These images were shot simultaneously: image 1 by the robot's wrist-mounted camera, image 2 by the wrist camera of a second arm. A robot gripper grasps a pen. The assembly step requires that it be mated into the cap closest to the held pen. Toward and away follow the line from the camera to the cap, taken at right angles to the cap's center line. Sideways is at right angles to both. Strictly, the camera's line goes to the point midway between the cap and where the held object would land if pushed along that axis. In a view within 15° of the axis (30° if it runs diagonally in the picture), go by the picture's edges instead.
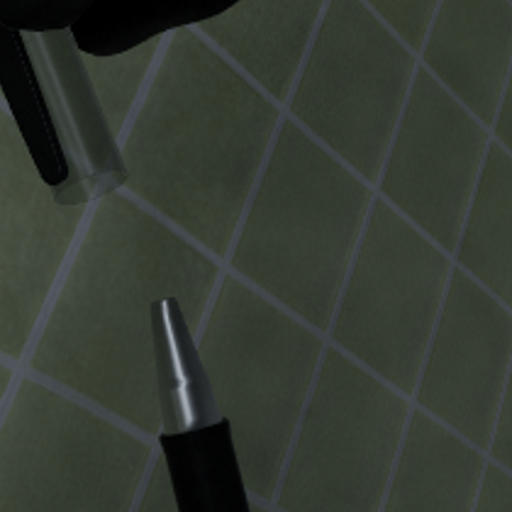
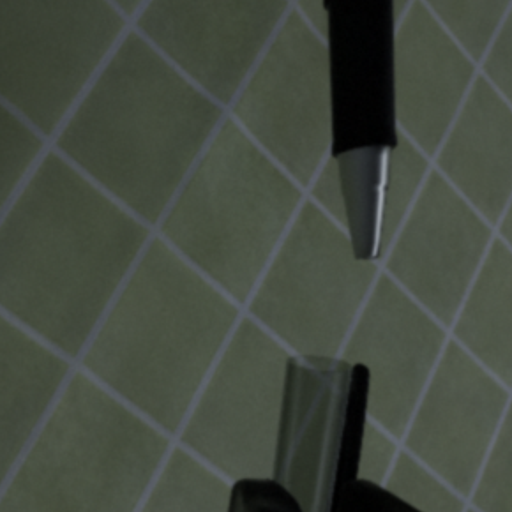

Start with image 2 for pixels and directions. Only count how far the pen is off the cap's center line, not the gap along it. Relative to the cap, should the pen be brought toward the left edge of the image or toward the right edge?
It should be brought toward the left edge.

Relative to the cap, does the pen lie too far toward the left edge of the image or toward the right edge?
It lies too far toward the right edge.

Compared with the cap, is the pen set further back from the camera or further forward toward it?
Further forward

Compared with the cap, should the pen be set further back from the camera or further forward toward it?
Further back

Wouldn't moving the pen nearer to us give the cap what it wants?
No

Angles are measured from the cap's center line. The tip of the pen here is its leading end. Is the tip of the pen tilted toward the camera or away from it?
toward

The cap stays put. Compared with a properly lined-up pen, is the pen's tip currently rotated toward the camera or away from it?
The tip is rotated 9° toward the camera.

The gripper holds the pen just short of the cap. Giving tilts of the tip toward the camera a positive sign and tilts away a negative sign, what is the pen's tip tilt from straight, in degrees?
+9°

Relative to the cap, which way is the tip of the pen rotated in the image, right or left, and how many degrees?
Right, 9 degrees
